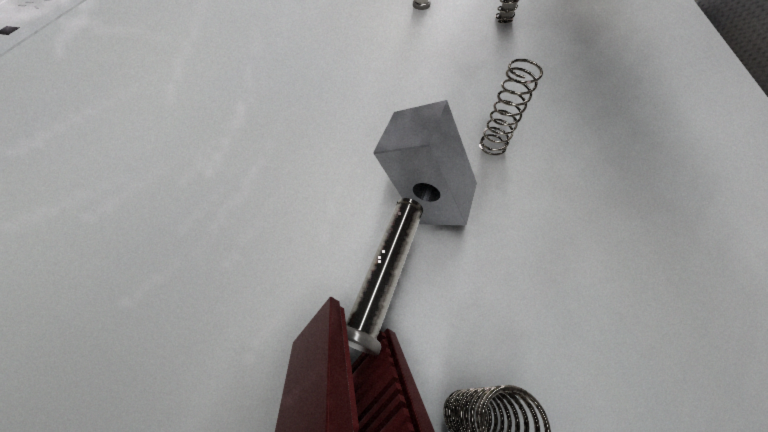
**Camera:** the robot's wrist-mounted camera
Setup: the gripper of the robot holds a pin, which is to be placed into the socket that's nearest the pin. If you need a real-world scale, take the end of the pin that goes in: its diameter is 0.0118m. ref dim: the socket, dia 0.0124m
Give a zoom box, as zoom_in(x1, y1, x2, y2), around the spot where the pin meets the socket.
zoom_in(320, 140, 490, 310)
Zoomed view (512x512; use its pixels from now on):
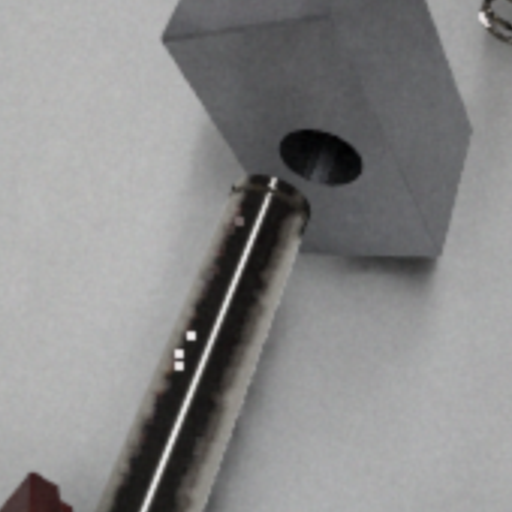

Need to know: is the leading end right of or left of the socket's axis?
left

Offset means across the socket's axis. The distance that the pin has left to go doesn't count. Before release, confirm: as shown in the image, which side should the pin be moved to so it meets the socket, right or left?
Right

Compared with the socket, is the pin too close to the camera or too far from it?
Too far

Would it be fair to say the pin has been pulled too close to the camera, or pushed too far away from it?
pushed
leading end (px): [271, 199]
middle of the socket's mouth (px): [320, 158]
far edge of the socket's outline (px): [311, 181]
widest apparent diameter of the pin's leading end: 82 px
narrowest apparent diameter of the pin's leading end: 46 px
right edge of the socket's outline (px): [361, 173]
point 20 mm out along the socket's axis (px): [279, 273]
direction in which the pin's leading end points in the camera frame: [0.35, -0.79, 0.50]
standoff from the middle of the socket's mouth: 7.5 mm
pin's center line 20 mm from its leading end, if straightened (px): [226, 318]
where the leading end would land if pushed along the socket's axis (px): [286, 160]
